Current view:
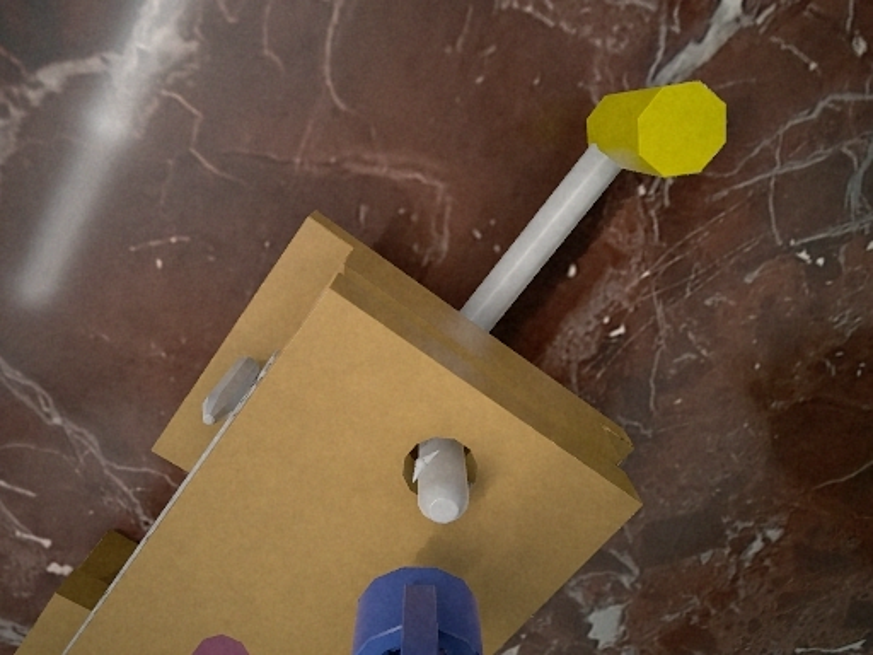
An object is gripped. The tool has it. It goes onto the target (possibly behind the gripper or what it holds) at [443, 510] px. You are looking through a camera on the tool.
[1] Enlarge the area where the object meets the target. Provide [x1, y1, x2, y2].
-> [300, 395, 560, 655]
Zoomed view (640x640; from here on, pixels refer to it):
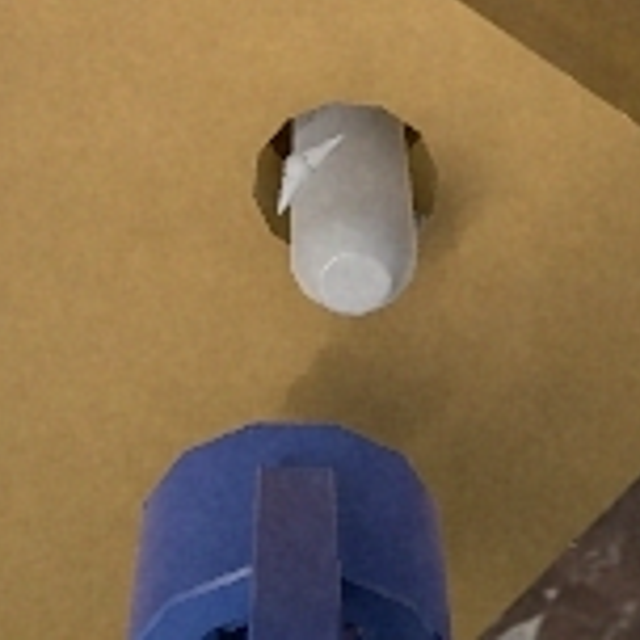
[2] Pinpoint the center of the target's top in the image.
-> (354, 284)
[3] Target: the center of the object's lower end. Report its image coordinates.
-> (290, 526)
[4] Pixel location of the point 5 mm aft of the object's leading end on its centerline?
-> (290, 587)
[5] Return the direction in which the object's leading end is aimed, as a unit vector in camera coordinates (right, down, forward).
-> [-0.02, -0.41, 0.91]
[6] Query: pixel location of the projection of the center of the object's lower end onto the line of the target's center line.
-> (356, 316)
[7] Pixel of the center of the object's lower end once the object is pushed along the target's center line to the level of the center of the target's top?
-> (291, 489)
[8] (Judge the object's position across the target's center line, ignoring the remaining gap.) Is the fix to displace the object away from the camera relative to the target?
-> No
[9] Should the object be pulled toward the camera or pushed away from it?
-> pulled
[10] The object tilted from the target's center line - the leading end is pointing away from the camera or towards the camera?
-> Towards
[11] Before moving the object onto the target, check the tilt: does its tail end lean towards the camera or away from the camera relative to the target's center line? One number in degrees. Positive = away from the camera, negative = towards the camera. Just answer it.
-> 5
